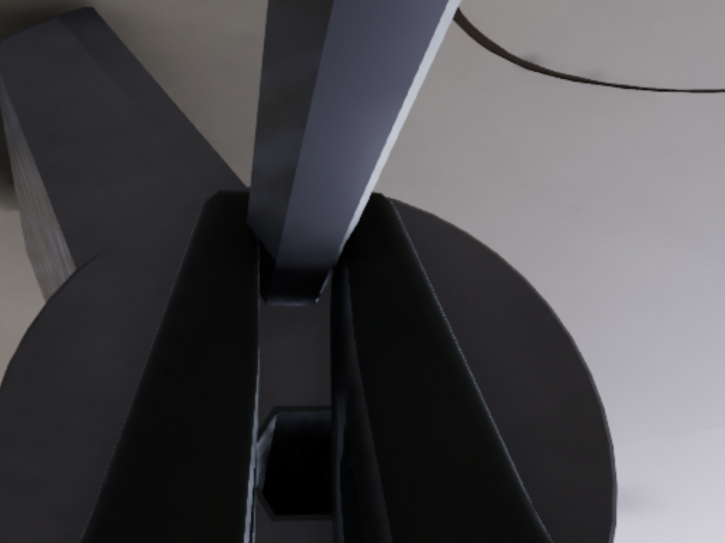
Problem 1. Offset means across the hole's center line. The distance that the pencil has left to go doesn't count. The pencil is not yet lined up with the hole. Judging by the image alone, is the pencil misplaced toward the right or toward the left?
Toward the left

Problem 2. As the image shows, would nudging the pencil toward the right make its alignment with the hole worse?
No

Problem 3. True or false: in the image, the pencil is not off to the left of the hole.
False

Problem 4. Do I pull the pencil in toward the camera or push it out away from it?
Pull it in toward the camera, 5 mm.

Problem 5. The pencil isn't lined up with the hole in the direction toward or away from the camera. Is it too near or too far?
Too far

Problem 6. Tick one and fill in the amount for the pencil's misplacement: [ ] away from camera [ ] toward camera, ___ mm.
Away from camera, 5 mm

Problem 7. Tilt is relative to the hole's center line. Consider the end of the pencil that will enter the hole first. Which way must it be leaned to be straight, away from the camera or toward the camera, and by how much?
Toward the camera, 15.8°
